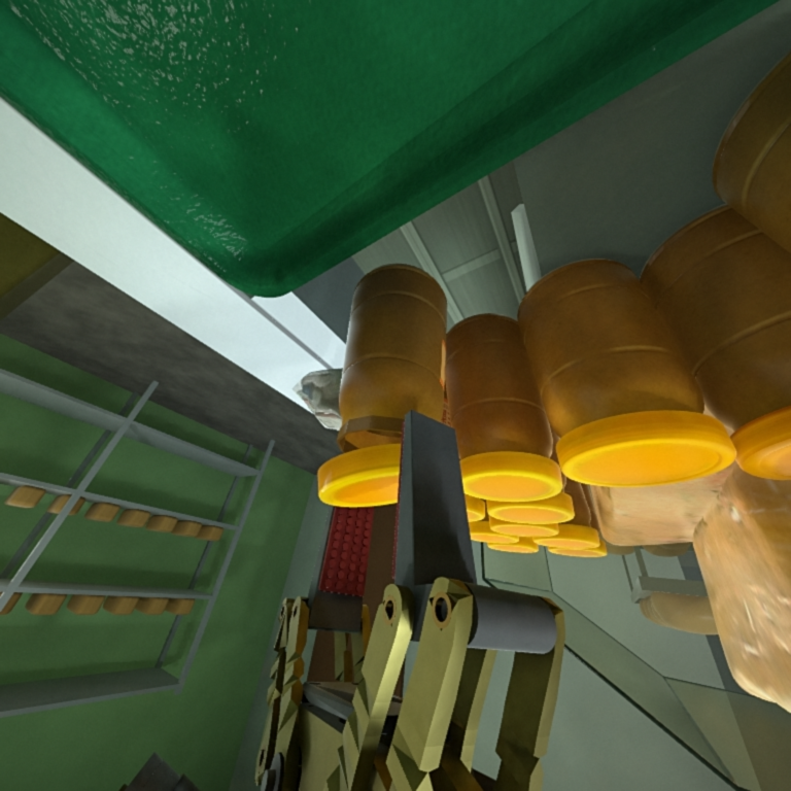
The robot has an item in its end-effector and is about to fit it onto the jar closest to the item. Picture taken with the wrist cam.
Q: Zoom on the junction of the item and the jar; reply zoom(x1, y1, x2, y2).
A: zoom(280, 310, 500, 530)
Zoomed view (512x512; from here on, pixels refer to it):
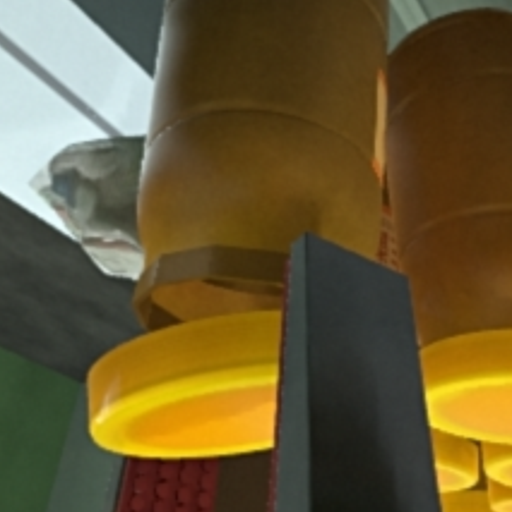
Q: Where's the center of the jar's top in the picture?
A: (246, 328)
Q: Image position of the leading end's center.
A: (238, 368)
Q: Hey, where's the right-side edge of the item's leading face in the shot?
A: (377, 352)
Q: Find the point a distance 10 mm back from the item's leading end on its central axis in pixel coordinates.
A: (244, 418)
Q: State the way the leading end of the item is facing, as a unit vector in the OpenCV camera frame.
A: [-0.14, -0.84, 0.52]
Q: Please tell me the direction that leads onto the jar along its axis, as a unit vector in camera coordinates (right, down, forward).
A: [0.12, -0.83, 0.54]
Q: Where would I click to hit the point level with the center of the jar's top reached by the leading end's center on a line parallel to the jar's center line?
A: (246, 310)
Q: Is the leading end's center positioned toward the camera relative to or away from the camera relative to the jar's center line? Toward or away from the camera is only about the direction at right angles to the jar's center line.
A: Toward
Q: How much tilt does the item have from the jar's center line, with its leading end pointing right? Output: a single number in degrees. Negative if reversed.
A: -15
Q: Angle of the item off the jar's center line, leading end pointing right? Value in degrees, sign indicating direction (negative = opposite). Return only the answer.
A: -15
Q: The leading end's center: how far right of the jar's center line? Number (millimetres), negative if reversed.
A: -0.6
